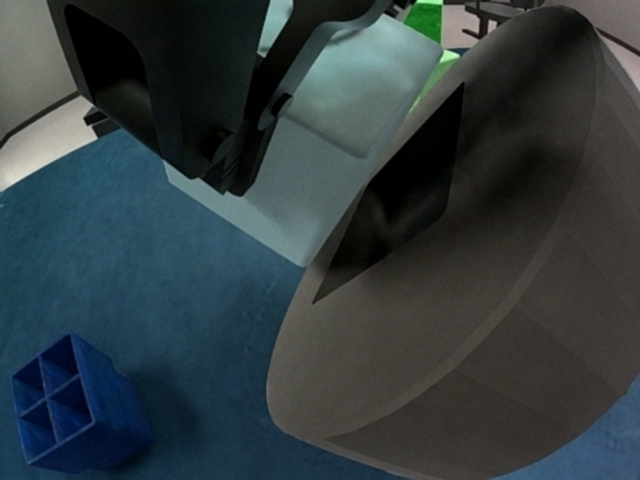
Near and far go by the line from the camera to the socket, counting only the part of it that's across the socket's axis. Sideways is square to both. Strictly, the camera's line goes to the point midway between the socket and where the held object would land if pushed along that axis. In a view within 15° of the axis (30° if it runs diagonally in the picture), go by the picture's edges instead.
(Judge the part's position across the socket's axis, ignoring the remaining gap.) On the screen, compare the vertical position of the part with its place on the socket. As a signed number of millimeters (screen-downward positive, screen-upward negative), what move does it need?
+6 mm
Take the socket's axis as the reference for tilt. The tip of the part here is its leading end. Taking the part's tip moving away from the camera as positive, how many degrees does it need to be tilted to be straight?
10°
